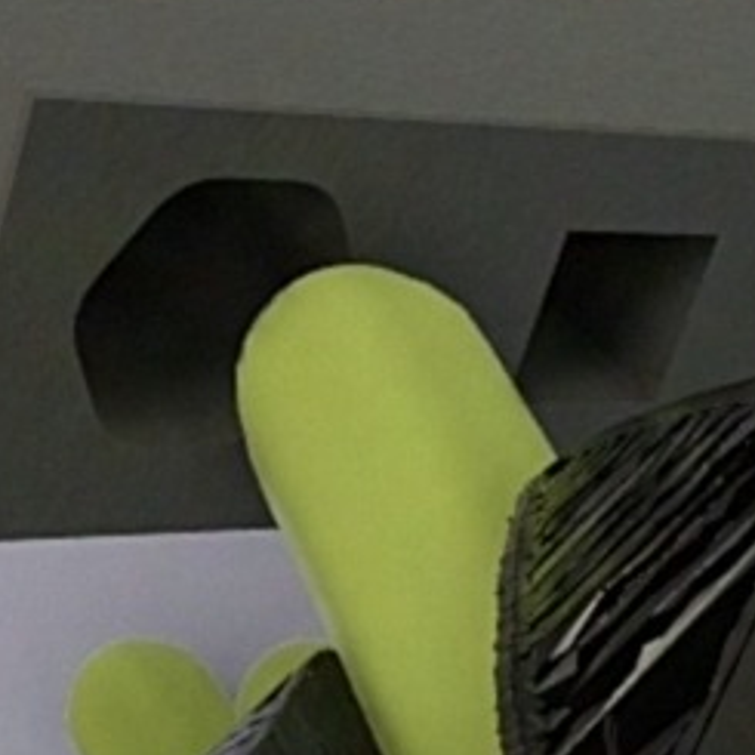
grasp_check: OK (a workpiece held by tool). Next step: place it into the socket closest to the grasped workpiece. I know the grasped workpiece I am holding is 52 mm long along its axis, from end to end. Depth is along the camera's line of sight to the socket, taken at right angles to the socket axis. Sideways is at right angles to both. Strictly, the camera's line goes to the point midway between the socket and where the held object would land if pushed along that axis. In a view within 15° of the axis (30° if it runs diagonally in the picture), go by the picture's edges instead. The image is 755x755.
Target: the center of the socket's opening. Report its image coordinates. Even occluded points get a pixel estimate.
[219, 315]

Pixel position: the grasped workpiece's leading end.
[329, 330]

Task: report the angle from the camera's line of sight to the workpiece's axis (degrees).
43

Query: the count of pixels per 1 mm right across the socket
12.7

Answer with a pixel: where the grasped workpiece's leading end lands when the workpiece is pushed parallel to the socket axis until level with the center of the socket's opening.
[310, 311]

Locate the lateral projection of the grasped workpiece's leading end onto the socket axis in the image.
[237, 334]

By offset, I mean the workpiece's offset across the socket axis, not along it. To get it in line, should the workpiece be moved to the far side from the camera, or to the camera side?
To the camera side, 6.4 mm.

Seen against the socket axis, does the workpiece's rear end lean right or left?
left

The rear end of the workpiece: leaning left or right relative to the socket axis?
left

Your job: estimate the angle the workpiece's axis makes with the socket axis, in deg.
11
